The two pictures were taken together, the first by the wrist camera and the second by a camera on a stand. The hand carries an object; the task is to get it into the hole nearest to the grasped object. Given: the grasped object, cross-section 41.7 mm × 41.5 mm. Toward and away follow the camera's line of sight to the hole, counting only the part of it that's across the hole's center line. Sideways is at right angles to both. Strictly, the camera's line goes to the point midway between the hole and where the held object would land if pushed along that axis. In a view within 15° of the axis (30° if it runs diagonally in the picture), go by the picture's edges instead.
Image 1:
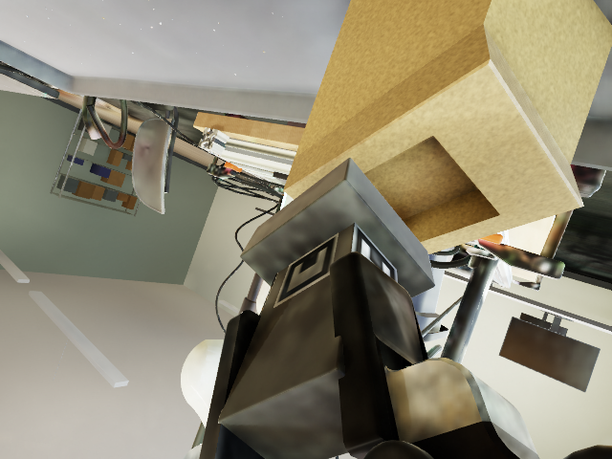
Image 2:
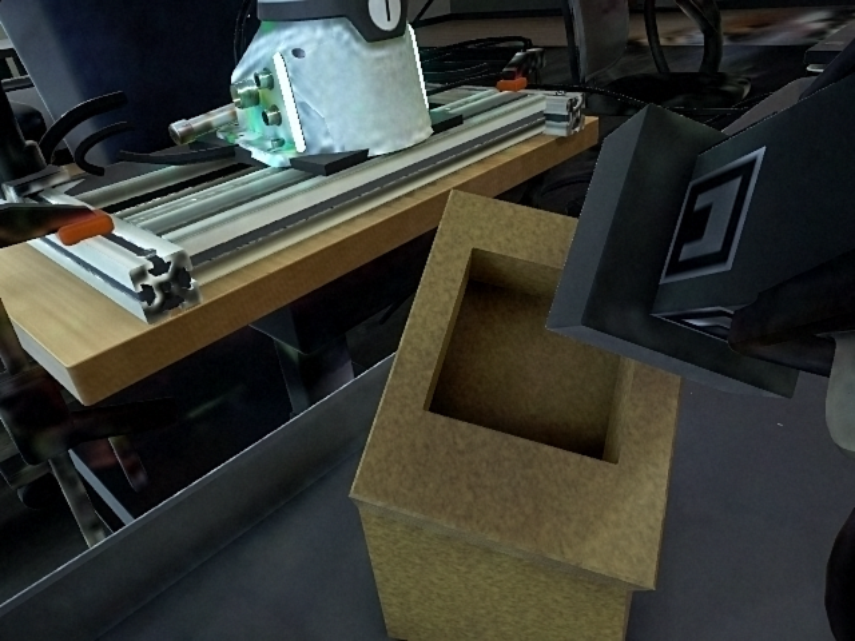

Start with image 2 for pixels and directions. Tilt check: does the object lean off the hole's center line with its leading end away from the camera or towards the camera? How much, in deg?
away, 13 degrees
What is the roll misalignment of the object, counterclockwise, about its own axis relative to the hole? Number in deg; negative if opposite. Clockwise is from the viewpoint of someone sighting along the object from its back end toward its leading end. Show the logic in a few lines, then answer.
Across its leading end, its midline runs from (637, 361) to (692, 173)
Matched to the hole, that would run from (638, 361) to (691, 172)
So it's rolled about 1° clockwise
So: -1
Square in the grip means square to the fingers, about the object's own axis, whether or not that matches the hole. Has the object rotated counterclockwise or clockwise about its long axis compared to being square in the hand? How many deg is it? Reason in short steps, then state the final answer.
Across its leading end, its midline runs from (637, 361) to (692, 173)
Square in the fingers, that would run from (636, 361) to (693, 173)
So it's rolled about 1° counterclockwise
So: counterclockwise, 1 degree
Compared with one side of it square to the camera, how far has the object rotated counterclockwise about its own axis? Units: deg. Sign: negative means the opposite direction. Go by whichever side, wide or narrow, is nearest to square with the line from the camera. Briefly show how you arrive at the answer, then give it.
Across its leading end, its midline runs from (637, 361) to (692, 173)
Square to the camera, that would run from (691, 363) to (640, 168)
So it's rolled about 33° clockwise
So: -33
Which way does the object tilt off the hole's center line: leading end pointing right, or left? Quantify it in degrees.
left, 19 degrees
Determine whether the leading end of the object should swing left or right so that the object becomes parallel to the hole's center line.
right
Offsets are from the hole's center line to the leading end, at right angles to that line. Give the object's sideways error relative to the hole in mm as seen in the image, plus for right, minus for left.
+14.7 mm
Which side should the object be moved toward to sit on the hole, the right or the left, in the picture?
left
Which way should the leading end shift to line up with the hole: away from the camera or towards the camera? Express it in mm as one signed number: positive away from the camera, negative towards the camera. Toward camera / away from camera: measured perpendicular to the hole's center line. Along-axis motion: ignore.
-19.4
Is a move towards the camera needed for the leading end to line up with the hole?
yes
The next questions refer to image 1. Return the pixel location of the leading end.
(340, 239)
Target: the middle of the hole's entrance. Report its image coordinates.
(412, 203)
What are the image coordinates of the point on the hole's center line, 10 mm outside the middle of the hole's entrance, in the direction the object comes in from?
(411, 223)
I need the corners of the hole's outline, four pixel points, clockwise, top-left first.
(329, 192), (433, 134), (500, 215), (397, 250)
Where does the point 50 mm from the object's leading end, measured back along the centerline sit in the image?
(319, 354)
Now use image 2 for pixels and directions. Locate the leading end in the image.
(665, 265)
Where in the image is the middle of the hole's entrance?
(539, 347)
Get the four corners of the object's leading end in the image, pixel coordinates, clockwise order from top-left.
(603, 137), (778, 207), (727, 393), (543, 328)
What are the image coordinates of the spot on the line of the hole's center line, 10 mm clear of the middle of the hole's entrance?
(546, 331)
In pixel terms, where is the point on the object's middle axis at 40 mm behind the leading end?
(815, 227)
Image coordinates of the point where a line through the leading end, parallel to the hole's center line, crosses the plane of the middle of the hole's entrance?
(630, 314)
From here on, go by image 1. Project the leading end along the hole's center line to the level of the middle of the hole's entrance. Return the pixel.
(349, 188)
